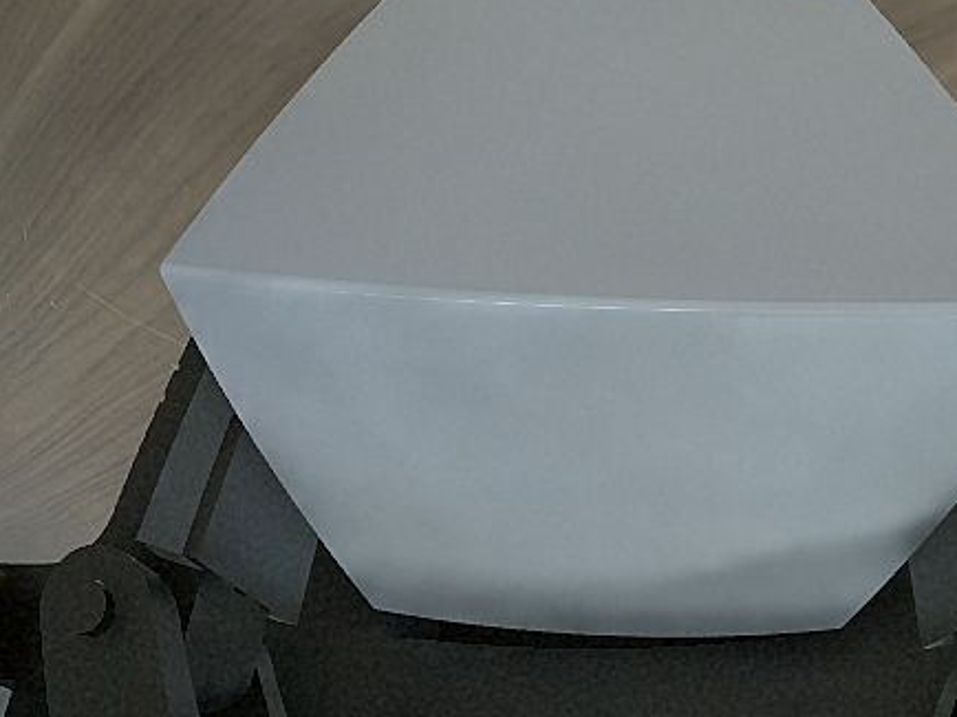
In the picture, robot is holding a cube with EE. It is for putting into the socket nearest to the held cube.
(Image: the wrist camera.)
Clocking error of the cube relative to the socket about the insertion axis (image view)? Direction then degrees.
CW 3 deg
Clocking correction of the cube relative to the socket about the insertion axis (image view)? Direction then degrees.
CCW 3 deg
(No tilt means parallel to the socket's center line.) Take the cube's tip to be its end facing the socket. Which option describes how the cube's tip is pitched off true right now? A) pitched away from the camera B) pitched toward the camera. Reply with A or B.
A
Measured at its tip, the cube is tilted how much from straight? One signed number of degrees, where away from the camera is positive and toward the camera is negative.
+5°
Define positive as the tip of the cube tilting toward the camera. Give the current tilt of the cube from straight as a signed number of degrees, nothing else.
-5
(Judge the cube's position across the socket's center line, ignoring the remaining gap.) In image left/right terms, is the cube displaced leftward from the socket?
No
